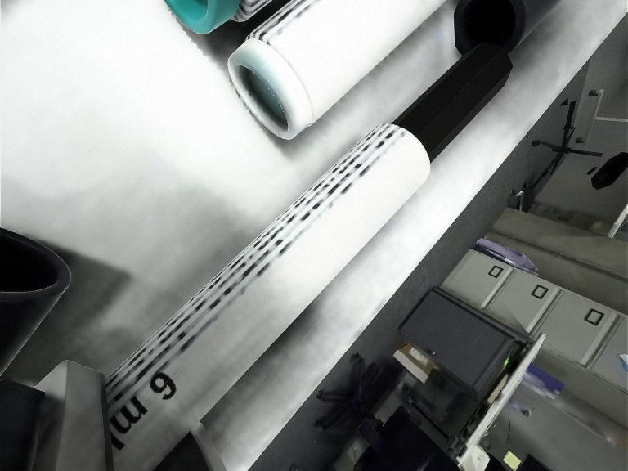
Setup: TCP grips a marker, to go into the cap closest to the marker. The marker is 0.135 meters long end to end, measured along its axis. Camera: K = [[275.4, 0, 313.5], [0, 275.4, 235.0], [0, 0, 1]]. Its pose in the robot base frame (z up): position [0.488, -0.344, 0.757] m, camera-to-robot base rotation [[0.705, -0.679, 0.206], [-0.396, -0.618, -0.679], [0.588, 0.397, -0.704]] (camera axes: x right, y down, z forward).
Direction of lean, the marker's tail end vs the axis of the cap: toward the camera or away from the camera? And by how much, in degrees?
toward, 1.4°
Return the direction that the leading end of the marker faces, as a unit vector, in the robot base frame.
[1.00, -0.01, -0.03]
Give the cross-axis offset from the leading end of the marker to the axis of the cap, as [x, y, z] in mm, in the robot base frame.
[0.0, 7.2, -4.7]
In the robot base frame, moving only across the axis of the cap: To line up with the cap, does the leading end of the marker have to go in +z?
no
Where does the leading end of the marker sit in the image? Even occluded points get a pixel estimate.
(484, 69)
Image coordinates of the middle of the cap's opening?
(485, 25)
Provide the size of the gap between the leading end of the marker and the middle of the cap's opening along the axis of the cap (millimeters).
8 mm
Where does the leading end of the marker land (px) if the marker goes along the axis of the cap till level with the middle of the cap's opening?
(502, 52)
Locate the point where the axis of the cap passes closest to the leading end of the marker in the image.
(467, 42)
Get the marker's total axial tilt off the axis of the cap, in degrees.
1.6°
